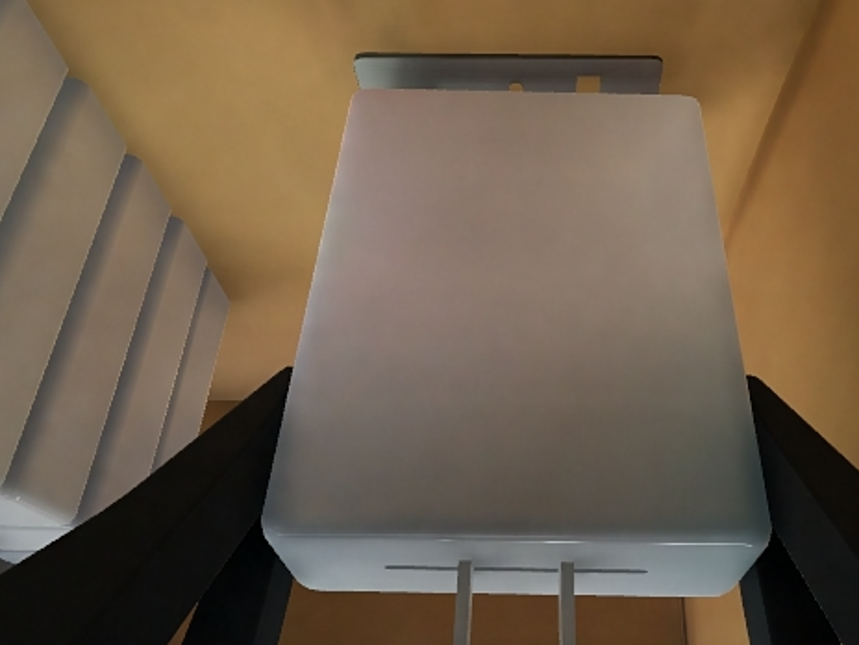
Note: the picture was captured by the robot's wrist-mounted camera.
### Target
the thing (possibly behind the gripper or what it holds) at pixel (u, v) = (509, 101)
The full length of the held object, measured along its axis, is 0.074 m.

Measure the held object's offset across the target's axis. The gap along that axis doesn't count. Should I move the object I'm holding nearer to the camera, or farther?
I should move it farther.
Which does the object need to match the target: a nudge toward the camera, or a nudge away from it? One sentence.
It needs a nudge away from the camera.
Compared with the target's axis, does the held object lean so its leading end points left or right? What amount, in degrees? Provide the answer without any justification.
0°
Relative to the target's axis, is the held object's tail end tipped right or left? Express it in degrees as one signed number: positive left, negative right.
0
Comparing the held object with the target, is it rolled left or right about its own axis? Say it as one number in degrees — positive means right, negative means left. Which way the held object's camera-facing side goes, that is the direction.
1
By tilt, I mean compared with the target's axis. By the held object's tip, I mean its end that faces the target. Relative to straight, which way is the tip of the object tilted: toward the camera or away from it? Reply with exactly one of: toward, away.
away
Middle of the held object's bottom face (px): [524, 144]
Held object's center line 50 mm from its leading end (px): [518, 460]
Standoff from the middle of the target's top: 11 mm
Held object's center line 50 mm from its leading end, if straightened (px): [518, 471]
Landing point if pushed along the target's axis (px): [525, 91]
